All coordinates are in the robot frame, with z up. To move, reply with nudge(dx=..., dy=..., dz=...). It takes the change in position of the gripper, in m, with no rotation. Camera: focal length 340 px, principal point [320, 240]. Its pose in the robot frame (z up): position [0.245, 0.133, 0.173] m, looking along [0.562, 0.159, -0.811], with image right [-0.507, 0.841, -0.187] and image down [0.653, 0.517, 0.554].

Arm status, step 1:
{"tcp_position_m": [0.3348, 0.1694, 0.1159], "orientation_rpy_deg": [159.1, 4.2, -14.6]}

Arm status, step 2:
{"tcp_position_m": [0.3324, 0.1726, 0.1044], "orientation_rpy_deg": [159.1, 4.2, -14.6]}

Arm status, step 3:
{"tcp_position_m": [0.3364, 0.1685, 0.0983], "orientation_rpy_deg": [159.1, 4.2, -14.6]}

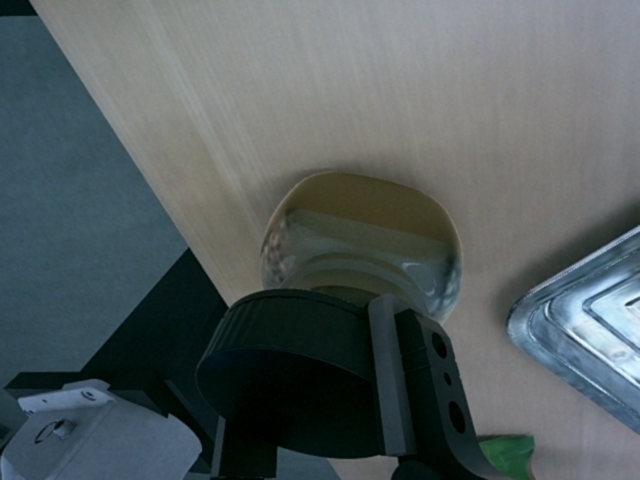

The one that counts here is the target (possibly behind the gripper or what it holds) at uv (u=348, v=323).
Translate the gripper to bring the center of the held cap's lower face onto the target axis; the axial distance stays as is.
nudge(dx=0.0008, dy=0.0124, dz=0.0000)
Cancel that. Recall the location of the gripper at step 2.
[0.3324, 0.1726, 0.1044]
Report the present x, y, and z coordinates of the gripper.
[0.3364, 0.1685, 0.0983]
